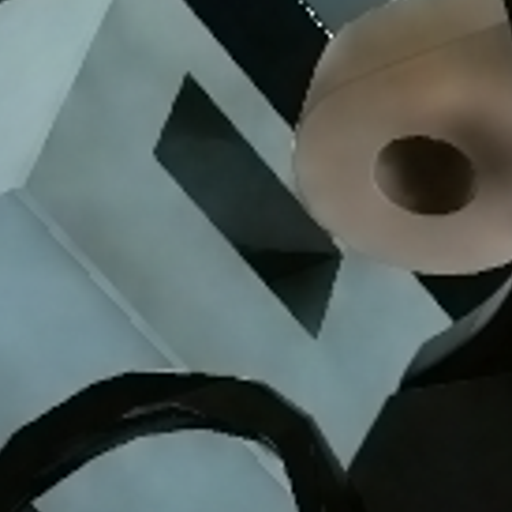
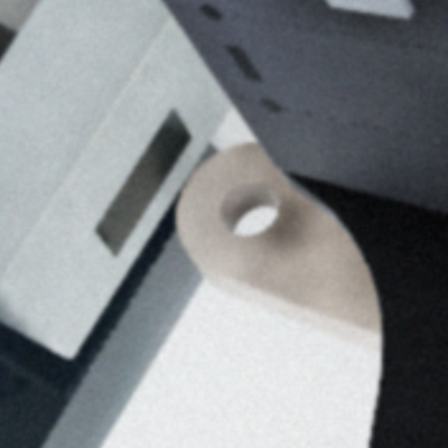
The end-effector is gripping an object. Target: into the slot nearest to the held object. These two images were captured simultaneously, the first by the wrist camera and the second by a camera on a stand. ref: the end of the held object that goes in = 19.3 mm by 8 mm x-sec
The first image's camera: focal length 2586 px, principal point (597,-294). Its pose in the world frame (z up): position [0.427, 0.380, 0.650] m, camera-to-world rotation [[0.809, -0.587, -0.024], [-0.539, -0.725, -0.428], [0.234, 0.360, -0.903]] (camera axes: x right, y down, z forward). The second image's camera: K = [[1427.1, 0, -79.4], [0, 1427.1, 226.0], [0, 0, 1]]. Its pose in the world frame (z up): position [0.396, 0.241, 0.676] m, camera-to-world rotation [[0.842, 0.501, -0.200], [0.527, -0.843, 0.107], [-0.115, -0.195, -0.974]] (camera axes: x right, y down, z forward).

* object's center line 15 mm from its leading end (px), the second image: (292,236)
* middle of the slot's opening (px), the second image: (144,182)
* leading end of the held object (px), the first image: (329,183)
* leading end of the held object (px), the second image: (194,194)
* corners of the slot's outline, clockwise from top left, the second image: (173,105), (192,137), (115,258), (93,230)
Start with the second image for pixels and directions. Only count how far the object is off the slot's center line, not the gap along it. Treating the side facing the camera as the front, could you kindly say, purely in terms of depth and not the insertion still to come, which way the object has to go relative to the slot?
Toward the back
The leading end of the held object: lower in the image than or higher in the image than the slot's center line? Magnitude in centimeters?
0.1 cm higher
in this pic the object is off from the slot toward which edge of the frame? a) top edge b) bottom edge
a
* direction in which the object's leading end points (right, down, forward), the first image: [-0.83, 0.40, 0.39]
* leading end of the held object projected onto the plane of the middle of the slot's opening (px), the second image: (142,171)
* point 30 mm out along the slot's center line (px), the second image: (337,268)
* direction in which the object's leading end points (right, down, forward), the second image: [-0.73, -0.37, 0.57]
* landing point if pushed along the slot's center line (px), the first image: (239,219)
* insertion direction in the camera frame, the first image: [-0.83, 0.39, 0.40]
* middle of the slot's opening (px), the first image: (251,206)
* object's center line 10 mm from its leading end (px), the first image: (439,136)
